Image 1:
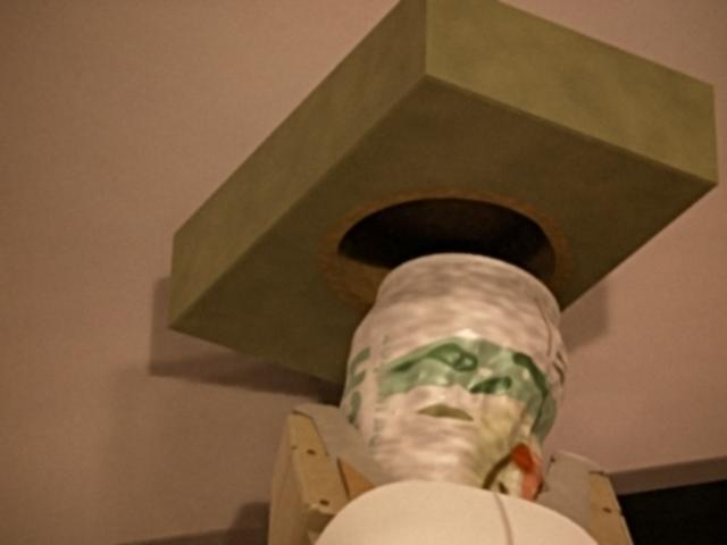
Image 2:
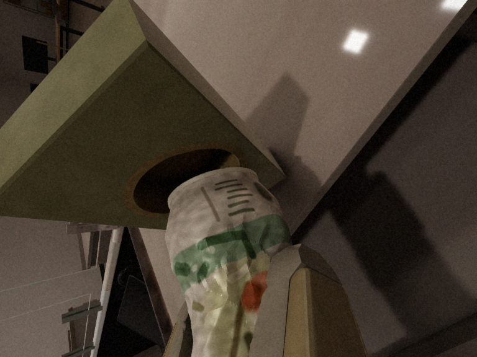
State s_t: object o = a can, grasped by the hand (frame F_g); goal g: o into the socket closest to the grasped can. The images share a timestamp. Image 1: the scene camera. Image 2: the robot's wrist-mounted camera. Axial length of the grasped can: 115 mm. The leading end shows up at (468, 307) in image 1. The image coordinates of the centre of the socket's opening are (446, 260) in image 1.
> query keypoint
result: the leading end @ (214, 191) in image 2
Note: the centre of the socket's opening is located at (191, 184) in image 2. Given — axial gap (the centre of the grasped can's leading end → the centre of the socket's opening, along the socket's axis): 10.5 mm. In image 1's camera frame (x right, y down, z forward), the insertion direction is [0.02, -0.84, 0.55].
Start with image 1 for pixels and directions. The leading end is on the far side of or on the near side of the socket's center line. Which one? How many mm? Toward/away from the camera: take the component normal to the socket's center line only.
far side, 9.1 mm
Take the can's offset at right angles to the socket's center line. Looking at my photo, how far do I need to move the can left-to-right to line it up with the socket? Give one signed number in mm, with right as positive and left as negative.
-6.5 mm
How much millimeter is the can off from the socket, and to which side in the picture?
6.5 mm to the right
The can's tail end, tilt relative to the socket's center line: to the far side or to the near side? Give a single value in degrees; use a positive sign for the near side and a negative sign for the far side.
+3
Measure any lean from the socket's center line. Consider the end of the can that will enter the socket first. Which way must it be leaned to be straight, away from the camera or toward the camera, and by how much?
Toward the camera, 3°
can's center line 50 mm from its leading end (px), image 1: (447, 448)
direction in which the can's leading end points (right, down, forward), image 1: [0.14, -0.80, 0.58]
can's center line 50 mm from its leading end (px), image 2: (241, 276)
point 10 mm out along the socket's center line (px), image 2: (196, 198)
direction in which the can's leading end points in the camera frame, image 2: [-0.32, -0.86, 0.40]
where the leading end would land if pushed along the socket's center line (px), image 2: (207, 177)
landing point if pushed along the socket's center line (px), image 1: (468, 277)
